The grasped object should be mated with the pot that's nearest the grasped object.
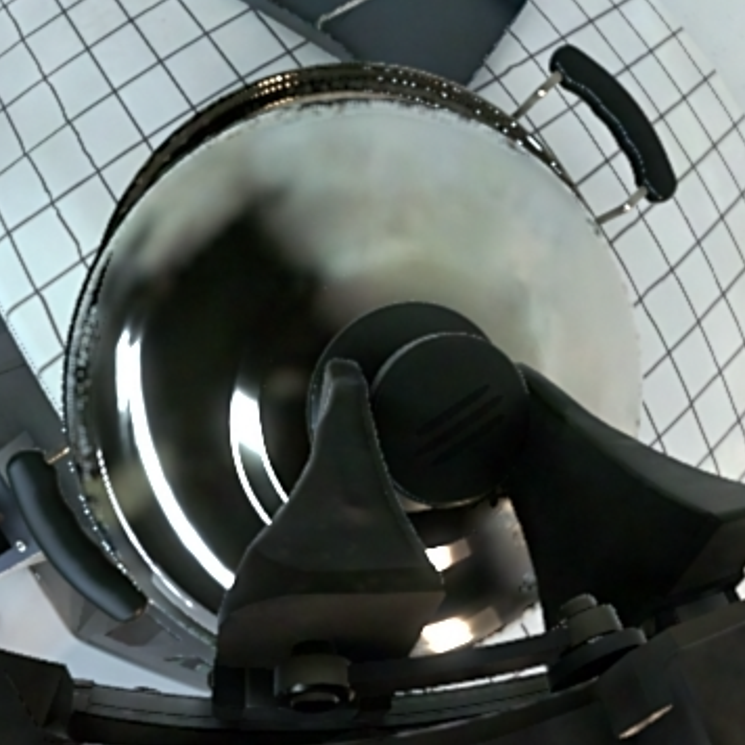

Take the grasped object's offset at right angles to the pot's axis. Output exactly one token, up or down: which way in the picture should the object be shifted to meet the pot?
up

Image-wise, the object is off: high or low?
Low

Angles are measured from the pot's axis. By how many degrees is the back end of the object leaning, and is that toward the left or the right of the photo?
4.4°, toward the right.

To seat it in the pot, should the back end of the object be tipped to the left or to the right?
left
